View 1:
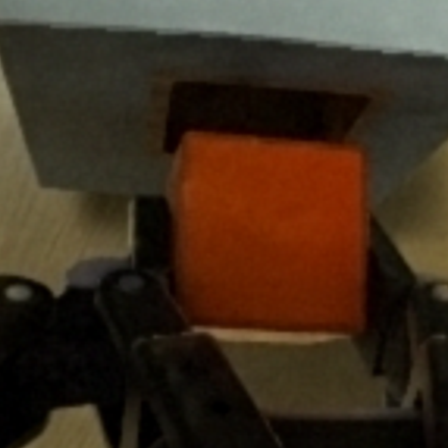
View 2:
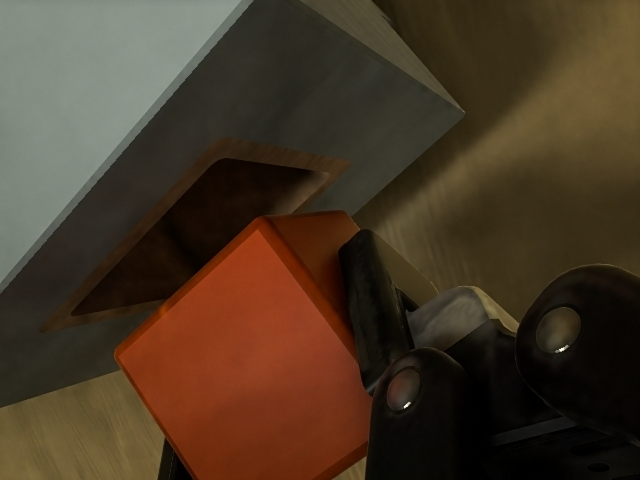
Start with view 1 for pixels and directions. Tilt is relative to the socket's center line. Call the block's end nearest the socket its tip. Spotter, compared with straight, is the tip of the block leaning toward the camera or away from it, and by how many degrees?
Toward the camera, 4°
